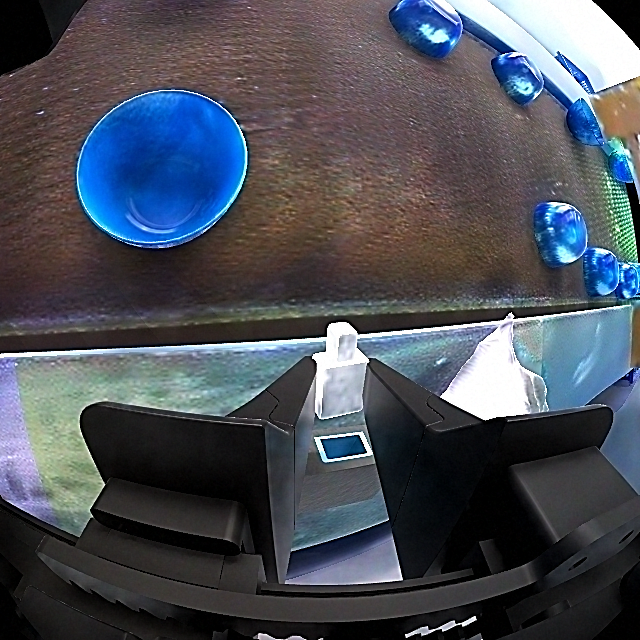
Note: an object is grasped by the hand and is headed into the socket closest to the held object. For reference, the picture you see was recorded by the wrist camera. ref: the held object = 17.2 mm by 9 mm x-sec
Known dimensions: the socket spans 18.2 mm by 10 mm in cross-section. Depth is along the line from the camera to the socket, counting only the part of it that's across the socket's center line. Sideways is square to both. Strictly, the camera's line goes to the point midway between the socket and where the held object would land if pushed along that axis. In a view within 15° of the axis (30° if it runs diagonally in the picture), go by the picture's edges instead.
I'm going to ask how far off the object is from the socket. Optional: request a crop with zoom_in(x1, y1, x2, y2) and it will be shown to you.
zoom_in(230, 290, 410, 470)
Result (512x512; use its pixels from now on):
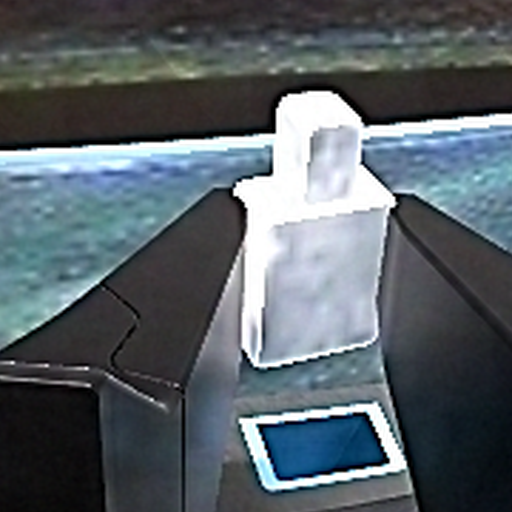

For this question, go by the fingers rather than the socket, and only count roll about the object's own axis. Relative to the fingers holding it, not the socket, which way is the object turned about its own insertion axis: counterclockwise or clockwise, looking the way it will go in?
Counterclockwise

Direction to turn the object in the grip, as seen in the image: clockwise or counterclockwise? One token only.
clockwise

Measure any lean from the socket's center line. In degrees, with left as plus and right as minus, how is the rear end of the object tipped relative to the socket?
+14.4°

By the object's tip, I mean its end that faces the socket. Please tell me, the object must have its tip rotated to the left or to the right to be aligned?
To the left.

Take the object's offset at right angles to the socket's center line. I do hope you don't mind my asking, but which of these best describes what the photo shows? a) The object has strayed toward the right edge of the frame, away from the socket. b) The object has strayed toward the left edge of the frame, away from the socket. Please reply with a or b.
b

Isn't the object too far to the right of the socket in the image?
No

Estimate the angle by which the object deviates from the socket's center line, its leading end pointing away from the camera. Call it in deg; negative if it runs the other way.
-4.4

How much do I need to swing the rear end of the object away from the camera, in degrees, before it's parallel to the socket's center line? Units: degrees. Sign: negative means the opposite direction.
-4.4

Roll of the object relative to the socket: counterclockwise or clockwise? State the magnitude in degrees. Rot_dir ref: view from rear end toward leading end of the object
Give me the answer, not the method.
2.2° counterclockwise
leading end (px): (303,337)
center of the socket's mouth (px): (324,445)
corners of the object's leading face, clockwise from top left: (227,329), (348,304), (379,344), (252,373)
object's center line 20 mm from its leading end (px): (316,202)
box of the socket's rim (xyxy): [256, 410, 392, 482]
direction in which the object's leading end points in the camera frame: [-0.05, 0.92, 0.39]
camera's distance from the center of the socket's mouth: 13.3 cm
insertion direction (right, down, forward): [-0.25, 0.82, 0.52]
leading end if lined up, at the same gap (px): (374,354)
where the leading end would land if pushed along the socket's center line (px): (260,430)
